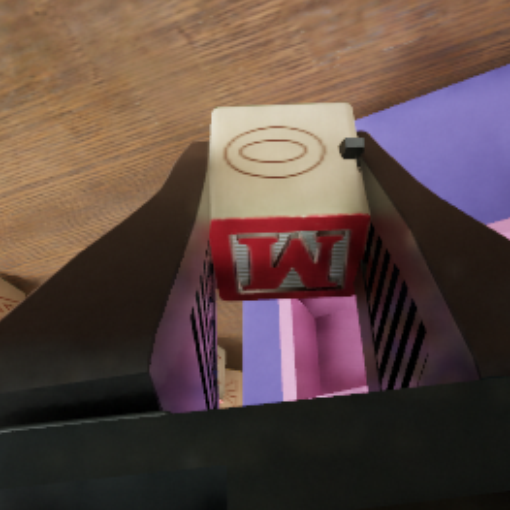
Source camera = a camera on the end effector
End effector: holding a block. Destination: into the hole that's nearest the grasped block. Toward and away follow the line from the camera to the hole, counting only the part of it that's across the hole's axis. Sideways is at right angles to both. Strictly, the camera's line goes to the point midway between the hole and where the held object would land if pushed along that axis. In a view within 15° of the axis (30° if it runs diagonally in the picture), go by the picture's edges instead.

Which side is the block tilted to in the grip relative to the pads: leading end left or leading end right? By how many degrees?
0°
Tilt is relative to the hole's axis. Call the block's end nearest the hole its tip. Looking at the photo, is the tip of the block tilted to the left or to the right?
To the left.
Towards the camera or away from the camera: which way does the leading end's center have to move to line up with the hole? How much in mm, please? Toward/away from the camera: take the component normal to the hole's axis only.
towards, 5.1 mm
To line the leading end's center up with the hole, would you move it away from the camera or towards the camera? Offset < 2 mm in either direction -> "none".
towards
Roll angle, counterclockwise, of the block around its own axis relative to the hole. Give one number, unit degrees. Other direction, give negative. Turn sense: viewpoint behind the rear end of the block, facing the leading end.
0
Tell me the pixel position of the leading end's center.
(286, 242)
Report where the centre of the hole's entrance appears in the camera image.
(347, 330)
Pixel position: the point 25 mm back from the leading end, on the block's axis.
(285, 171)
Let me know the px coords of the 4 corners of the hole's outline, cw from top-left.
(290, 292), (394, 263), (415, 375), (296, 401)
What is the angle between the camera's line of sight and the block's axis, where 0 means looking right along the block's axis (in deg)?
34°
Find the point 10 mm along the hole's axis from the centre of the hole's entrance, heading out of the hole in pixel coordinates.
(333, 314)
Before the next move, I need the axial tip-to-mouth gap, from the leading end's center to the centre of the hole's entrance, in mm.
37.5 mm
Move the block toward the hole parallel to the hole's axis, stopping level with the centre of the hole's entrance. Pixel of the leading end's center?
(344, 310)
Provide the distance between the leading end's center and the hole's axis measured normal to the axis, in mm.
6.0 mm
